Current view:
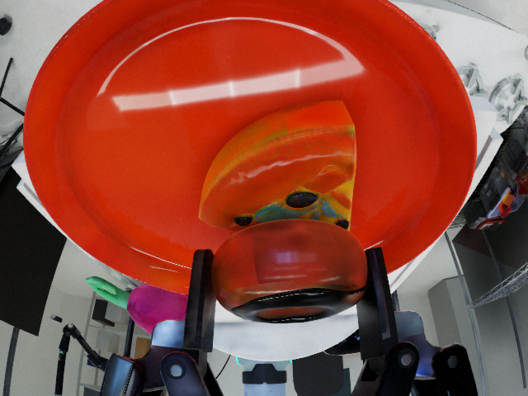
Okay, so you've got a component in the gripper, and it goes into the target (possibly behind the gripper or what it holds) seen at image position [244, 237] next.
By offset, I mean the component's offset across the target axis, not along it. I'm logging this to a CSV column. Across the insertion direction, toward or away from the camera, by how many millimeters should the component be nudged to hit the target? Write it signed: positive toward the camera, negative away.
6
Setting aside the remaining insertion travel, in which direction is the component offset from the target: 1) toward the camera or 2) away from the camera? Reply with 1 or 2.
2
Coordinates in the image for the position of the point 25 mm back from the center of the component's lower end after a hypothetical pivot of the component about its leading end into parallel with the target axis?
[290, 310]
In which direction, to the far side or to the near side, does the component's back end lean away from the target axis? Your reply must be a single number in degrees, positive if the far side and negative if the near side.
2
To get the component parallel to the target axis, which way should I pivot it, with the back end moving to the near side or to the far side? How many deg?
near side, 2°
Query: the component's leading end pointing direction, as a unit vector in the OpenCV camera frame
[0.00, -0.80, 0.61]
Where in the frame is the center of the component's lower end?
[287, 251]
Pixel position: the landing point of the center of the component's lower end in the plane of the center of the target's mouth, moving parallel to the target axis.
[286, 244]
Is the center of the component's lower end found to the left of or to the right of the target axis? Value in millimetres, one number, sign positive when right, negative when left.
17
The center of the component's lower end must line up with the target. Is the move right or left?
left
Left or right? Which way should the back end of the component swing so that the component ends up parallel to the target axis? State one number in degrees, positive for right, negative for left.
0
